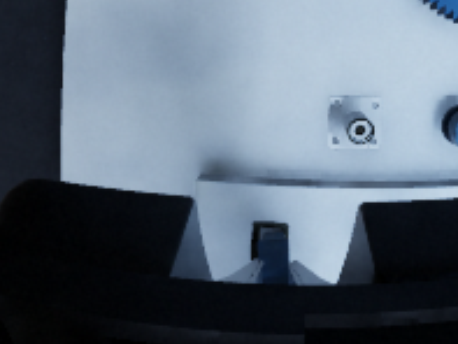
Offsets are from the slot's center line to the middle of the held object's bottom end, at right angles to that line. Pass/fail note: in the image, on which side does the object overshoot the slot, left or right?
Right

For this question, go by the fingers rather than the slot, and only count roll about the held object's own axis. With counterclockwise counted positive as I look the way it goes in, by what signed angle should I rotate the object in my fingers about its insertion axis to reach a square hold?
-6°

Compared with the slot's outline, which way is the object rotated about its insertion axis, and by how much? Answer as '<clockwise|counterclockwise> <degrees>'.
counterclockwise 7

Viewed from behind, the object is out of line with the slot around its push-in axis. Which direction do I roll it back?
Clockwise

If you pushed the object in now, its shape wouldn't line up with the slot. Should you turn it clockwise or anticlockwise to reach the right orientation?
Turn it clockwise.
